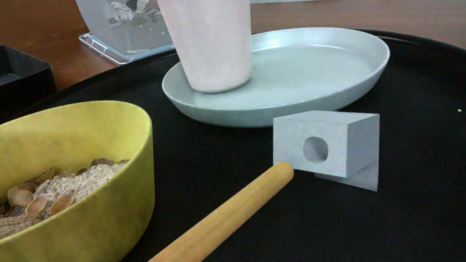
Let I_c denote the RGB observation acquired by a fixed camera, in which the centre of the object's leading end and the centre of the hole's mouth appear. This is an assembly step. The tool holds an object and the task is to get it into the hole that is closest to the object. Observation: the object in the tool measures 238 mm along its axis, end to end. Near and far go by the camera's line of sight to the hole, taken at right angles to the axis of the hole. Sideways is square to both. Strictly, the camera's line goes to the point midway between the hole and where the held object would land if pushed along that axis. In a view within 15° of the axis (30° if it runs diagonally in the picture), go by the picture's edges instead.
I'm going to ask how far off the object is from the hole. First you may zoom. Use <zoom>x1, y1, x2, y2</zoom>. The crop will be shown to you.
<zoom>240, 100, 350, 210</zoom>
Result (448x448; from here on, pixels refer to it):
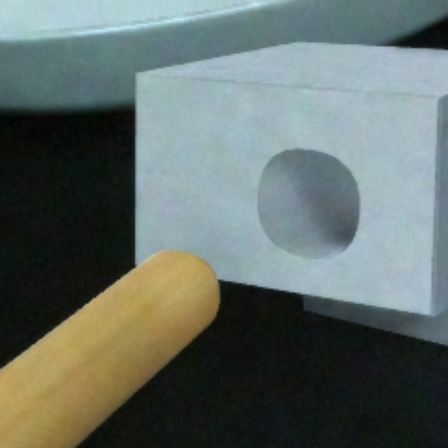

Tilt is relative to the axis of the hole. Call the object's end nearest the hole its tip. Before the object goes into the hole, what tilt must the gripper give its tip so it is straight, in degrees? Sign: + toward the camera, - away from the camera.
-4.9°

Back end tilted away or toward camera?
away

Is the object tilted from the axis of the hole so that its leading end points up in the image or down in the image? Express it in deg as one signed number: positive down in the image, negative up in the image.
-10.4

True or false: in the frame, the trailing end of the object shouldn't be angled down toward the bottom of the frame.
True
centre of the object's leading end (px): [188, 283]
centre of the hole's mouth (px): [307, 204]
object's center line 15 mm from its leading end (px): [91, 364]
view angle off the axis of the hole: 27.8°
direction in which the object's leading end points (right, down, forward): [0.60, -0.33, 0.73]

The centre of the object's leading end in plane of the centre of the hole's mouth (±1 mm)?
no
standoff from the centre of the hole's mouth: 23.3 mm
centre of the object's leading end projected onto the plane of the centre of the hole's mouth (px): [312, 230]
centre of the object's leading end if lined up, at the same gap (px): [183, 252]
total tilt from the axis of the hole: 11.5°
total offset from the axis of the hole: 2.5 mm
